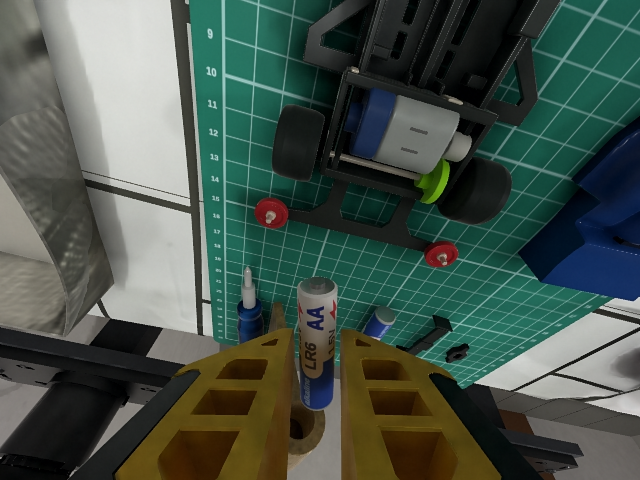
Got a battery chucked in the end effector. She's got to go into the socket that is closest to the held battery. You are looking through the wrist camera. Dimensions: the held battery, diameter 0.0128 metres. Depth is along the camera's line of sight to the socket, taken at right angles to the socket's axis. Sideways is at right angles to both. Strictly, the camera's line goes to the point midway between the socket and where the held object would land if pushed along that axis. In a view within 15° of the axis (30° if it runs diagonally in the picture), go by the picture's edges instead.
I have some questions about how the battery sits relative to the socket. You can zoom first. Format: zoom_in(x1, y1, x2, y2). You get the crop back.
zoom_in(200, 270, 410, 480)
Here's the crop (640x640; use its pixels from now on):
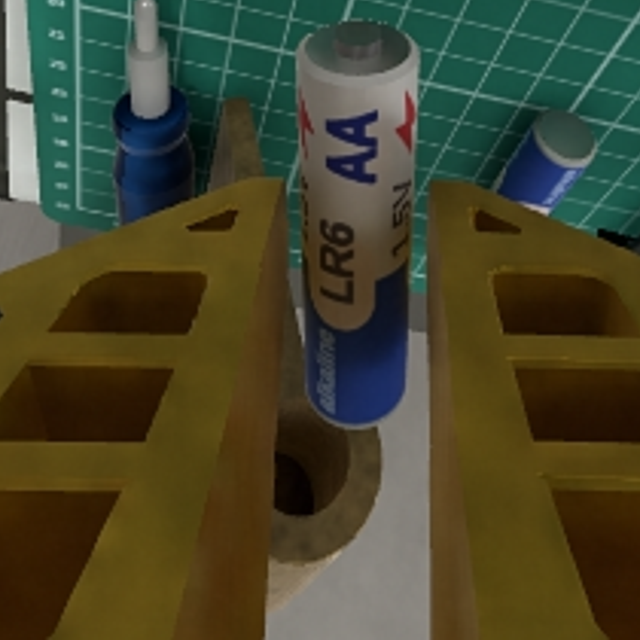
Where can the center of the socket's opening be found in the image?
[301, 454]
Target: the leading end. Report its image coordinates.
[355, 385]
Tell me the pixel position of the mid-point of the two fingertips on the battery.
[358, 204]
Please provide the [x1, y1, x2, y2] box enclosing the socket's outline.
[251, 397, 349, 516]
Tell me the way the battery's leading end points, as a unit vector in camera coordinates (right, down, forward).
[-0.01, 0.93, 0.36]
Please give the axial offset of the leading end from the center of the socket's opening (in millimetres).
31 mm
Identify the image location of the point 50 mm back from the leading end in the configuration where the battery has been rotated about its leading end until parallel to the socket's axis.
[483, 183]
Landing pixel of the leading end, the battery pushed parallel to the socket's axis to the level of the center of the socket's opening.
[312, 453]
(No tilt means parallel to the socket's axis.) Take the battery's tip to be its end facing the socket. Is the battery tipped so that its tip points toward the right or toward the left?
Its tip points toward the right.
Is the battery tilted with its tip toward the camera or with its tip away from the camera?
It's tilted 11° with its tip toward the camera.
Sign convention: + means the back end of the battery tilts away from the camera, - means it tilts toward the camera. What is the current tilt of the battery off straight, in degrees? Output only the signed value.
+11
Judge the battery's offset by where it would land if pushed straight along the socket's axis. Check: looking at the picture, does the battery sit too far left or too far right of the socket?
Too far right
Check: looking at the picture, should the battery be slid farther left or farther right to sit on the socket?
Farther left
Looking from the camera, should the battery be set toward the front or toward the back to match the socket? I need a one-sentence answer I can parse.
It should be set toward the front.
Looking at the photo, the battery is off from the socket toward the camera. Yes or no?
No
